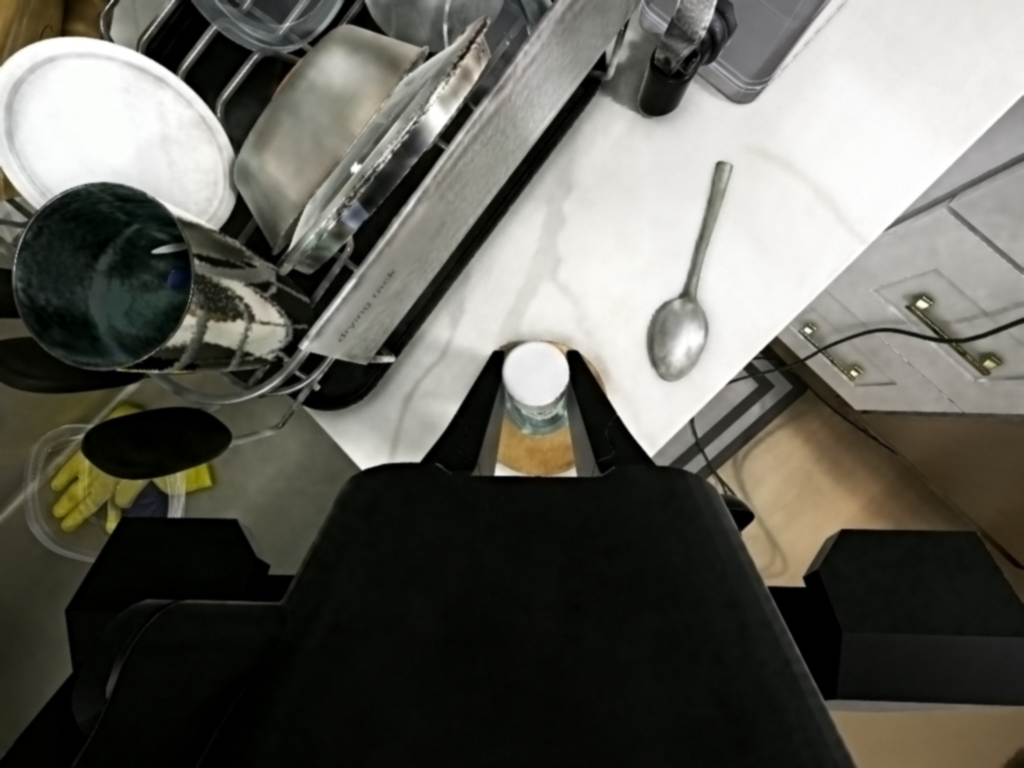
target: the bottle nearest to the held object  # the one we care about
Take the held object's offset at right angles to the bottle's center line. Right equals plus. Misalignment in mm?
-1 mm
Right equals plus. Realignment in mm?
1 mm
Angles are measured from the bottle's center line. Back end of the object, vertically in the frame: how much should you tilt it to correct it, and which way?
7°, down
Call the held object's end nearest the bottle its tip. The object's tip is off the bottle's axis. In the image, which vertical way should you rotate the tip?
Up
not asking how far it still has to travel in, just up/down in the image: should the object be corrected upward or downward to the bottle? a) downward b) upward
a
